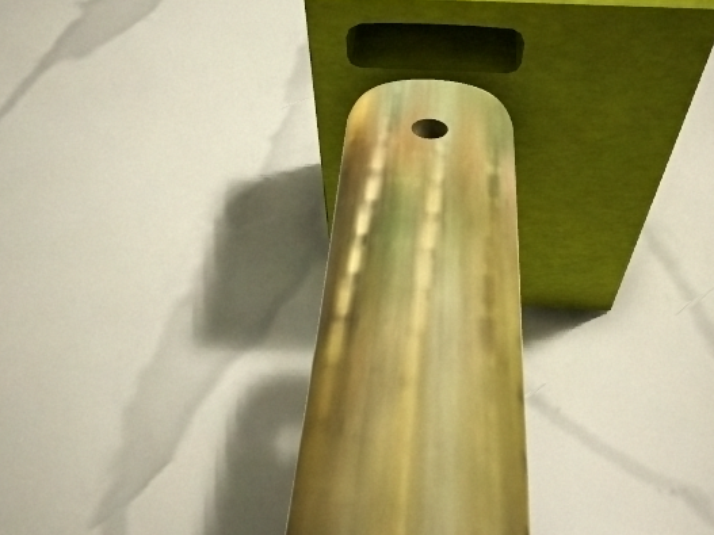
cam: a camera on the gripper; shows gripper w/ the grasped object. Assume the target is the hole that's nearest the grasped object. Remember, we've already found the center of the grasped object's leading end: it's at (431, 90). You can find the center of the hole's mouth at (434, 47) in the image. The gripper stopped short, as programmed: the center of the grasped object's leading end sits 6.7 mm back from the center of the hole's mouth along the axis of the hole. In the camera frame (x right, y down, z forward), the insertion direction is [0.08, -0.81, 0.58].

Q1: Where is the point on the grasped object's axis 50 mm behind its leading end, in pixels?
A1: (420, 275)

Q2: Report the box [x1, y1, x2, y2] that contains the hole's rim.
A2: [346, 23, 523, 72]

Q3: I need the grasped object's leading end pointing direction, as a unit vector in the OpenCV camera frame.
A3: [0.09, -0.65, 0.76]

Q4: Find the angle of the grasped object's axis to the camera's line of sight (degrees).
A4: 30°

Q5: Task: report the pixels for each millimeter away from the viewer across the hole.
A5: 4.2

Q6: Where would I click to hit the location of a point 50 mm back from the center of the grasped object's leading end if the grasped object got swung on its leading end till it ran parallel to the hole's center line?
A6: (417, 327)

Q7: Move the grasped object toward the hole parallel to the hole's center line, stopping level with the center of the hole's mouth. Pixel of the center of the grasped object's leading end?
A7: (432, 65)

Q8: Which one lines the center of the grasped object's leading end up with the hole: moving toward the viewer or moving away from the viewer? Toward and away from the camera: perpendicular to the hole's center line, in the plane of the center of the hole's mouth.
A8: Toward

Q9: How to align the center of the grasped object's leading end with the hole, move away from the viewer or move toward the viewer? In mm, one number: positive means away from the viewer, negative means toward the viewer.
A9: -4.3

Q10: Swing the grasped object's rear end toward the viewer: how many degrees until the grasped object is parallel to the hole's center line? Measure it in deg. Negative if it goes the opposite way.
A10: -14
